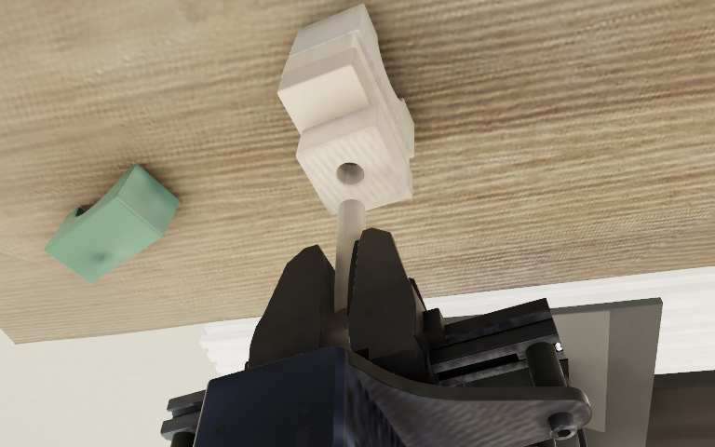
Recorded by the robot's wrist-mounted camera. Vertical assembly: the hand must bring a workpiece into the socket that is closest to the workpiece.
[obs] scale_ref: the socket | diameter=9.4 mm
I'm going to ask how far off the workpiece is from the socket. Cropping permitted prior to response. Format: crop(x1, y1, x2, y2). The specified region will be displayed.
crop(280, 150, 430, 300)
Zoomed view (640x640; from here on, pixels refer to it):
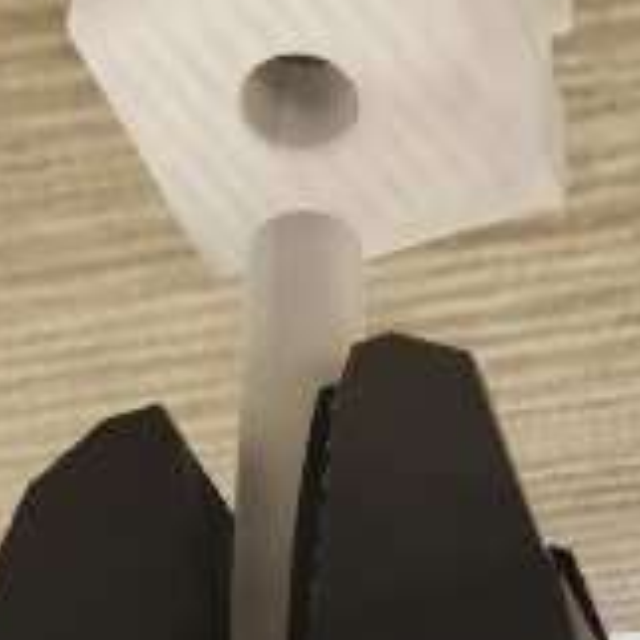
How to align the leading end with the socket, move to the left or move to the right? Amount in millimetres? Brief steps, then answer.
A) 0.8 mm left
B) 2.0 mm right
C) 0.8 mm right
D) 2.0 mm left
Leading end at (304, 254), socket at (298, 106)
Gap along the axis ≈ 15.4 mm
Pushed straight in, it lands at (318, 138)
Its miss has a component of 24.5 px to the right
Scale that way ≈ 12.23 px/mm
Offset = 24.5 / 12.23 = 2.0 mm
=> D
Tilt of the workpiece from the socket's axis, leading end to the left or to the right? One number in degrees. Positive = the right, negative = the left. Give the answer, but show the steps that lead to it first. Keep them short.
Leading end at (304, 254)
20 mm back along its center line: (302, 428)
If it were straight, that would be at (283, 428)
The difference has a component of 18.8 px to the right
At about 13.98 px/mm, that's 18.8 / 13.98 = 1.3 mm
Its rear end leans asin(1.3 / 20) = 4° that way, so its leading end points to the left
=> -4
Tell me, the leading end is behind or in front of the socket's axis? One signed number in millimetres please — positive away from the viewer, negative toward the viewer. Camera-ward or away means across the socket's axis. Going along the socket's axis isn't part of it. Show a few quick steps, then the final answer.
Leading end at (304, 254), socket at (298, 106)
Gap along the axis ≈ 15.4 mm
Pushed straight in, it lands at (318, 138)
Its miss has a component of 29.1 px away from the viewer
Scale that way ≈ 9.94 px/mm
Offset = 29.1 / 9.94 = 2.9 mm
=> 2.9
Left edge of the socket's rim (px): (239, 99)
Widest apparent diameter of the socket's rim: 119 px
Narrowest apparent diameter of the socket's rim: 96 px
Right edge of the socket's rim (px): (357, 114)
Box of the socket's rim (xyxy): [239, 58, 356, 154]
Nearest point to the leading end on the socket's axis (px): (282, 222)
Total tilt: 4°
